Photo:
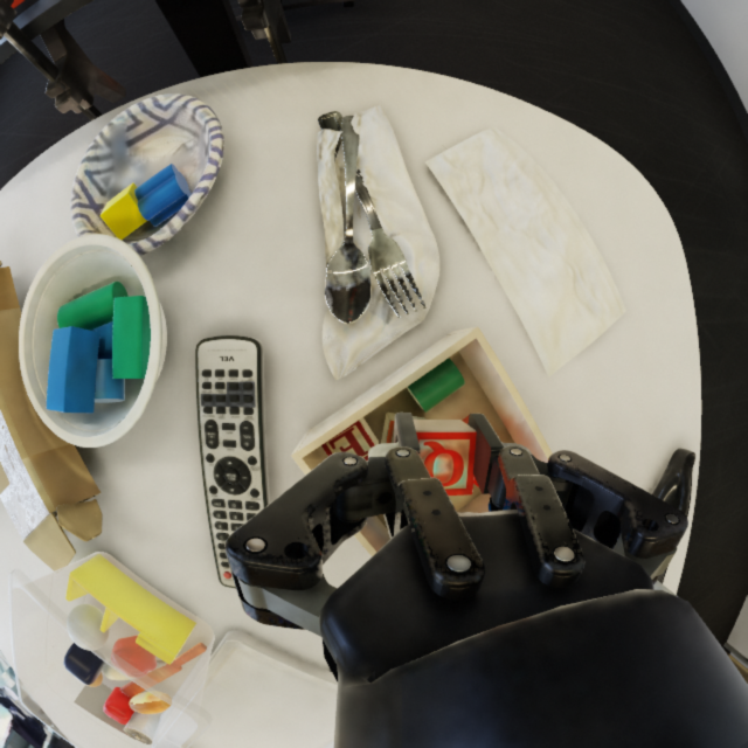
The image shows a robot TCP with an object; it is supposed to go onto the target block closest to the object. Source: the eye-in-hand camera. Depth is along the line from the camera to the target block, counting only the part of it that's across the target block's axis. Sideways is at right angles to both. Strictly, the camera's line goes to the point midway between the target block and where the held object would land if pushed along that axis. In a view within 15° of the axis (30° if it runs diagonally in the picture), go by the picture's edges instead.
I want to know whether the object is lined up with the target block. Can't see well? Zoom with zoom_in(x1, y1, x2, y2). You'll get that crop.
zoom_in(310, 330, 480, 500)
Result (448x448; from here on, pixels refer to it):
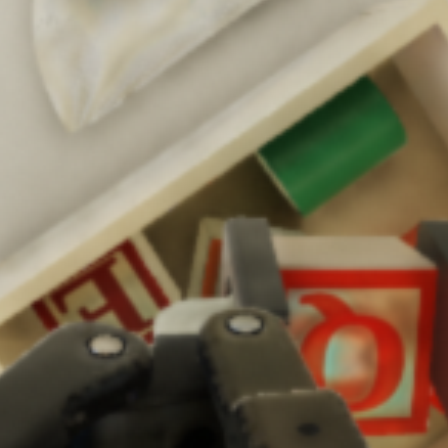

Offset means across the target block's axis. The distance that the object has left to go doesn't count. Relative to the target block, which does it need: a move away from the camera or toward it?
away

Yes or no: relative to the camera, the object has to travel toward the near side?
No

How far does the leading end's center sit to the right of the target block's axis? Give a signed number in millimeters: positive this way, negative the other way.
11

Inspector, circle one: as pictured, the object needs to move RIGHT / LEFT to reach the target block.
Left

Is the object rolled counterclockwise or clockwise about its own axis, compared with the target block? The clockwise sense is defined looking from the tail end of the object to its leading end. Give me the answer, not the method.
Counterclockwise

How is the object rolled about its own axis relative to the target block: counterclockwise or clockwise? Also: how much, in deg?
Counterclockwise, 8 degrees

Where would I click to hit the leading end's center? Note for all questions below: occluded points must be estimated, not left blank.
x=320, y=311

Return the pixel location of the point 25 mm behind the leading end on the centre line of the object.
x=345, y=347

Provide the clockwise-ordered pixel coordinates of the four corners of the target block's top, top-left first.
x=209, y=235, x=326, y=252, x=303, y=364, x=189, y=349

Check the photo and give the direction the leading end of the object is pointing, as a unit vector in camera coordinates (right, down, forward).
[-0.02, -0.05, 1.00]

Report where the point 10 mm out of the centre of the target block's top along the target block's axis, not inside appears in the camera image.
x=263, y=312

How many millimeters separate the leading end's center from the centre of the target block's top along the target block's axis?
Hard to tell at this size: about 48 to 74 mm. A closer look would settle it.

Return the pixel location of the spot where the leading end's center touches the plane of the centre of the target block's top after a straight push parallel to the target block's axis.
x=278, y=254
